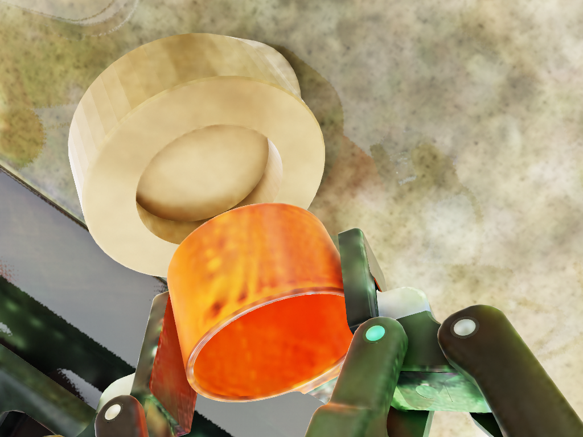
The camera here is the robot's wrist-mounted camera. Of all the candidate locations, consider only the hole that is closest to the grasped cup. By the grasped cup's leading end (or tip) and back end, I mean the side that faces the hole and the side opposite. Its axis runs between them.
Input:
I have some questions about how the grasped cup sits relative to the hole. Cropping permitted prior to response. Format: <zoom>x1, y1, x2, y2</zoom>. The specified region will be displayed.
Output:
<zoom>30, 80, 370, 420</zoom>
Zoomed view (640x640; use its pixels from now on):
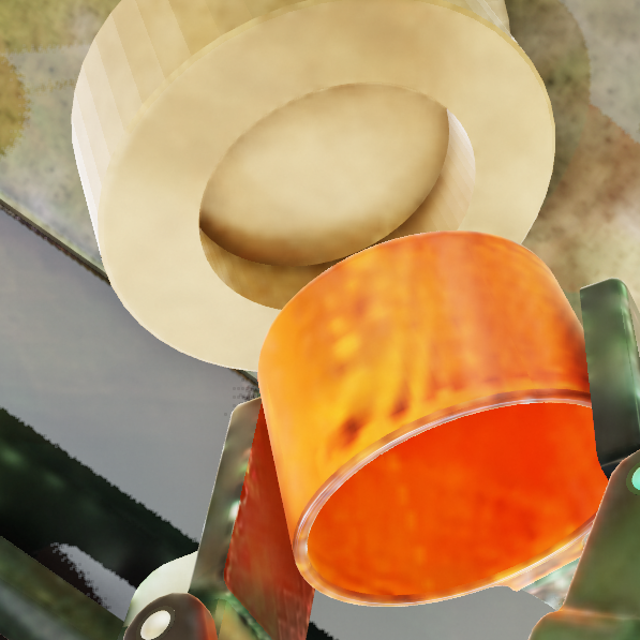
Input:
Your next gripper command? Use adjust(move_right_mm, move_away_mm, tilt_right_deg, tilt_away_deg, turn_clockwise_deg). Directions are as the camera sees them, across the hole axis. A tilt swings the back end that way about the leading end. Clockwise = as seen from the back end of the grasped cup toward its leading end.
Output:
adjust(-0.4, 0.3, 5, -4, 0)
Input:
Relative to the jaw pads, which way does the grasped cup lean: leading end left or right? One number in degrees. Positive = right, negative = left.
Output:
-12
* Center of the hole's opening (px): [342, 204]
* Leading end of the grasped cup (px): [409, 333]
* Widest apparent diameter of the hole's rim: 288 px
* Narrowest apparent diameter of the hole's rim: 213 px
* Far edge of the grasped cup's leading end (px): [447, 408]
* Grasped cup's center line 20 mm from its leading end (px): [445, 432]
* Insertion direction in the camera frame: [-0.38, -0.64, 0.67]
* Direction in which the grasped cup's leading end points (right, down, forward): [-0.32, -0.71, 0.62]
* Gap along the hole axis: 35.2 mm
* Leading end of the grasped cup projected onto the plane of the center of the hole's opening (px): [344, 202]
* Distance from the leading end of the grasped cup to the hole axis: 0.5 mm
